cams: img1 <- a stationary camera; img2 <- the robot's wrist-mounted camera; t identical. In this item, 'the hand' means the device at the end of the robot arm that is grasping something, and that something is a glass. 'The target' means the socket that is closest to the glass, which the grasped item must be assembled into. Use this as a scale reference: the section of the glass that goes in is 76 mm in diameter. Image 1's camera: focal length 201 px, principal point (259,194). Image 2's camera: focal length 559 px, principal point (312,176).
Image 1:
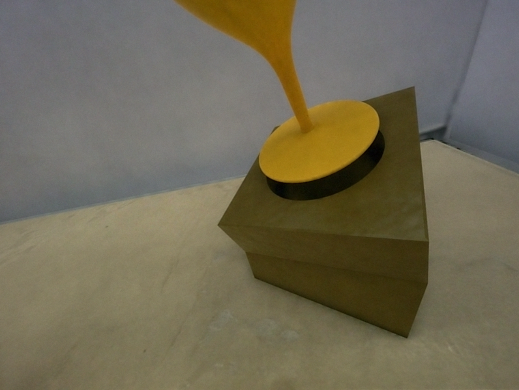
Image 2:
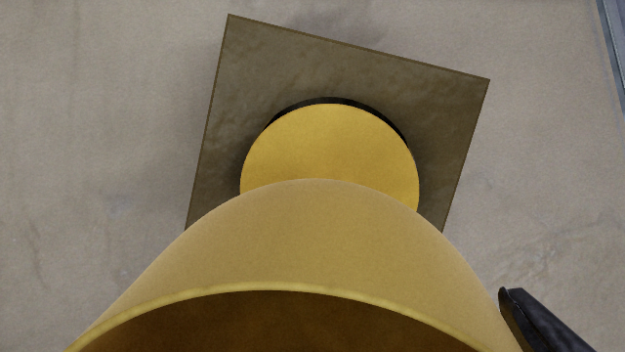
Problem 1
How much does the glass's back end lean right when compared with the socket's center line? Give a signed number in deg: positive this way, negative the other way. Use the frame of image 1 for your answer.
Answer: 0.7

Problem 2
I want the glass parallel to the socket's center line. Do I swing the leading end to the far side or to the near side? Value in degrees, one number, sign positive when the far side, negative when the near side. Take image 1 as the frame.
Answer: -3.6

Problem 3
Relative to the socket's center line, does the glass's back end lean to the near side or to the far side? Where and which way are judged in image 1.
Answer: Near side
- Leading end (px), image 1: (311,139)
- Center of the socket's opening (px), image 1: (317,156)
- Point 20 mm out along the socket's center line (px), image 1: (307,132)
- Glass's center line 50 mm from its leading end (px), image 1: (281,59)
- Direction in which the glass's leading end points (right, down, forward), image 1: [0.47, 0.62, 0.63]
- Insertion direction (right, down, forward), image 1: [0.48, 0.66, 0.58]
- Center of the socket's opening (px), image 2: (329,185)
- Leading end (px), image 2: (328,191)
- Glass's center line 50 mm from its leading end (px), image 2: (326,235)
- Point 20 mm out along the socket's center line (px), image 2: (327,196)
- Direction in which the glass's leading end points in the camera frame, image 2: [0.05, -0.27, 0.96]
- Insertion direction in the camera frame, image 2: [0.07, -0.21, 0.97]
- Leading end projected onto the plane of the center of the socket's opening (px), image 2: (330,184)
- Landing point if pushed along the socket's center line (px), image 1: (318,155)
